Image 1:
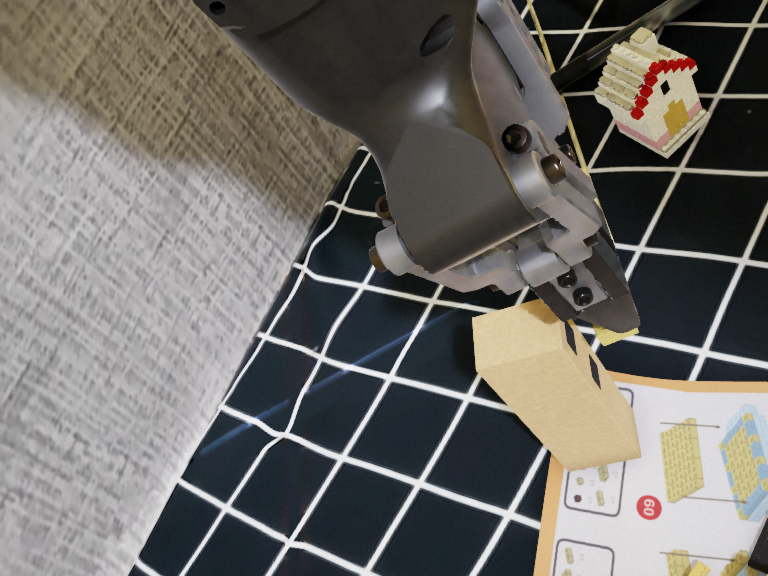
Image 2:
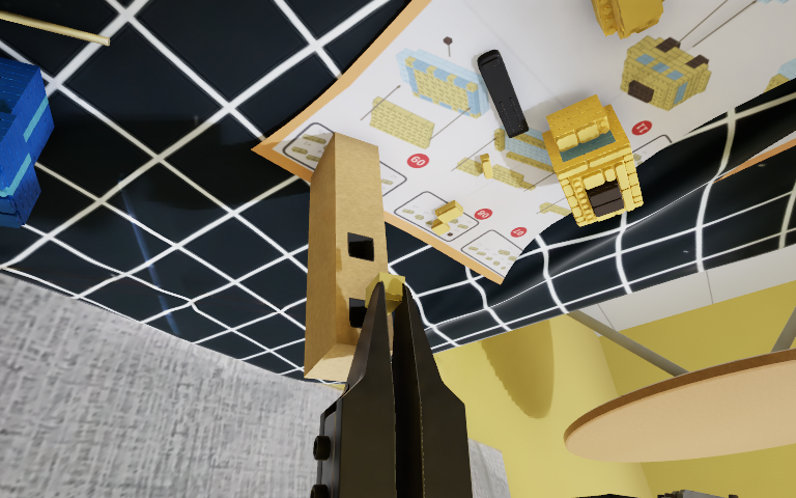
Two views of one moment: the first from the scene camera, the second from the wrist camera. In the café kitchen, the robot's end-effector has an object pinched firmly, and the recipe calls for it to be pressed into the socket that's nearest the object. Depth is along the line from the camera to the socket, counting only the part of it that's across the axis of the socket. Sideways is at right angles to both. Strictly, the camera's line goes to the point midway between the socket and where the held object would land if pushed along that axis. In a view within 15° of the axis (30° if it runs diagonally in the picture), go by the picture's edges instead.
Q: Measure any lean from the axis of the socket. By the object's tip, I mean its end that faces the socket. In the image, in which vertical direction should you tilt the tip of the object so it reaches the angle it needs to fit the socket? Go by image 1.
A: Up
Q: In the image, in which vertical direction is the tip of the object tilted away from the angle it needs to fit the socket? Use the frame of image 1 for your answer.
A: Down
